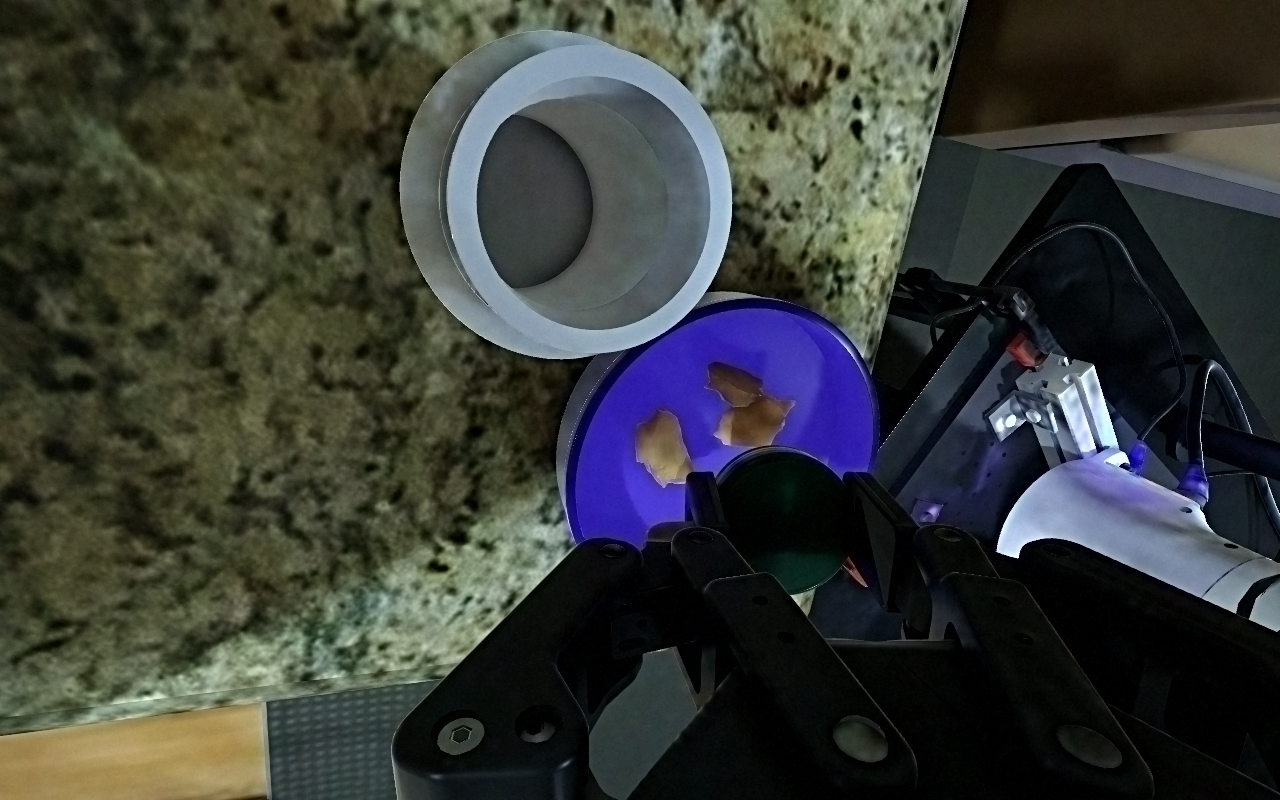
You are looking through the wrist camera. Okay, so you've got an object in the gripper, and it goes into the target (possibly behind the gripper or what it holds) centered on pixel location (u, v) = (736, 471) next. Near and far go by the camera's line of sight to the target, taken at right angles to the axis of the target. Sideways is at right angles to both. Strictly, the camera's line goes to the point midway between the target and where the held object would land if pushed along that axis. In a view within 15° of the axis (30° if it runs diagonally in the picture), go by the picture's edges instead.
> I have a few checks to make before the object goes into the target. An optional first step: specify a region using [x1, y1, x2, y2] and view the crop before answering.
[410, 70, 1050, 710]
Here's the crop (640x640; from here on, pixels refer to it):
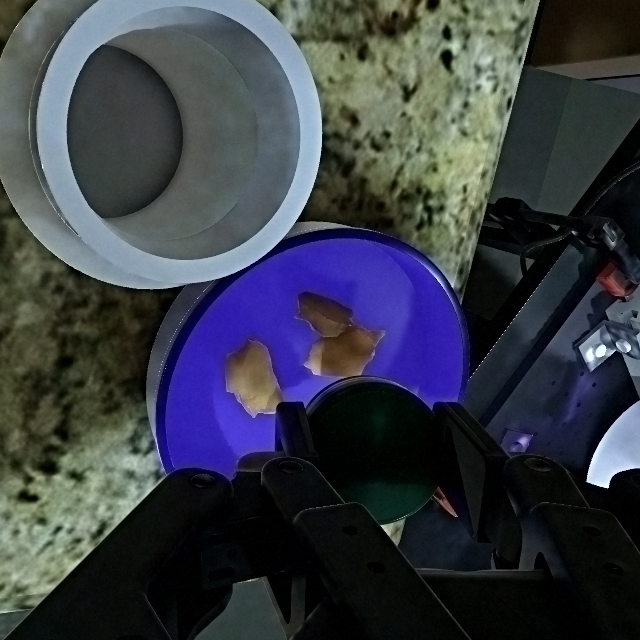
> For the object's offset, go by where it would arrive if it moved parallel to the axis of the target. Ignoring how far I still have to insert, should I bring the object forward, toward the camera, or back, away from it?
I should bring it back.
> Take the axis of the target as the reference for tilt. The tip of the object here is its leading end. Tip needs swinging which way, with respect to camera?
Toward the camera.
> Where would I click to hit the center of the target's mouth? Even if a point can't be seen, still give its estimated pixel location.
(326, 401)
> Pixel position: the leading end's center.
(363, 442)
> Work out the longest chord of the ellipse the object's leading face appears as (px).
137 px
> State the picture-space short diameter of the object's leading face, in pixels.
133 px
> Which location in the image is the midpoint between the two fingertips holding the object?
(363, 430)
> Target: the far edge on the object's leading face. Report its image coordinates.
(411, 488)
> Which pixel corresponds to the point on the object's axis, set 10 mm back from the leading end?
(370, 451)
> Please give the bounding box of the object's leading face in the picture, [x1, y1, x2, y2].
[295, 375, 431, 508]
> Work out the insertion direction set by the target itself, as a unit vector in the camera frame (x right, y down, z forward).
[-0.31, -0.31, 0.90]
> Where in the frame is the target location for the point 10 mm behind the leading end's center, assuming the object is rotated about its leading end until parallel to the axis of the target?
(382, 459)
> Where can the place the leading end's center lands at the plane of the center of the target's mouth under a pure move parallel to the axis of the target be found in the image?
(321, 403)
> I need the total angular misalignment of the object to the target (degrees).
24 deg
